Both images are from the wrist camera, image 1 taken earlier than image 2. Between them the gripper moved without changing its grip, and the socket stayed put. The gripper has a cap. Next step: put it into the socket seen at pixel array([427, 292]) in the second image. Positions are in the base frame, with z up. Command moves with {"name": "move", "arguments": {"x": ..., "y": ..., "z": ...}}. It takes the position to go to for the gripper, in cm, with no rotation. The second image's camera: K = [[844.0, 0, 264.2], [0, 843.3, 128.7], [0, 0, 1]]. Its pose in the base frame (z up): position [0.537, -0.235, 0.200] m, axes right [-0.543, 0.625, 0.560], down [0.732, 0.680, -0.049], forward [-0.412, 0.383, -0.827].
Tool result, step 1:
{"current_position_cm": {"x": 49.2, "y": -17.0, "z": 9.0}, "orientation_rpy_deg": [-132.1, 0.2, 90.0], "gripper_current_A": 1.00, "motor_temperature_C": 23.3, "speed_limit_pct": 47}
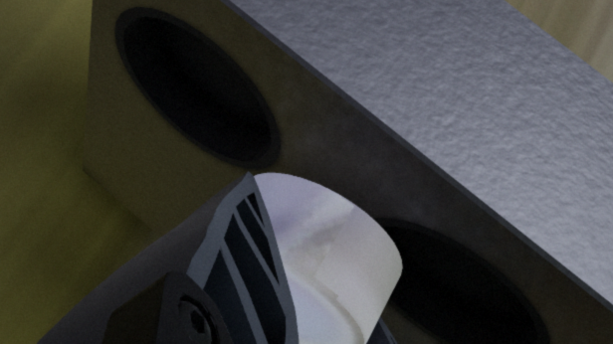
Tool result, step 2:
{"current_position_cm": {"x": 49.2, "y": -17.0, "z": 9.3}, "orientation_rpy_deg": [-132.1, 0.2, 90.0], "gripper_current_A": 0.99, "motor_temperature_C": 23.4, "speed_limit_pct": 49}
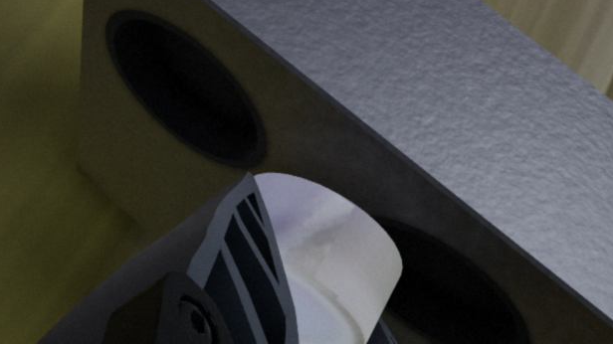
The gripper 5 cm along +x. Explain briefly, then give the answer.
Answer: Now at {"x": 49.2, "y": -17.0, "z": 9.3}
Move by {"x": 5.0, "y": 0.0, "z": 0.0}
x: 49.2 + 5.0 = 54.2
y: -17.0 + 0.0 = -17.0
z: 9.3 + 0.0 = 9.3
Answer: {"name": "move", "arguments": {"x": 54.2, "y": -17.0, "z": 9.3}}
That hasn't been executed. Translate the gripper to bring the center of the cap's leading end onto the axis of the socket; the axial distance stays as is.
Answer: {"name": "move", "arguments": {"x": 49.4, "y": -15.0, "z": 9.8}}
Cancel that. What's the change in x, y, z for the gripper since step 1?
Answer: {"x": 0.0, "y": 0.0, "z": 0.3}
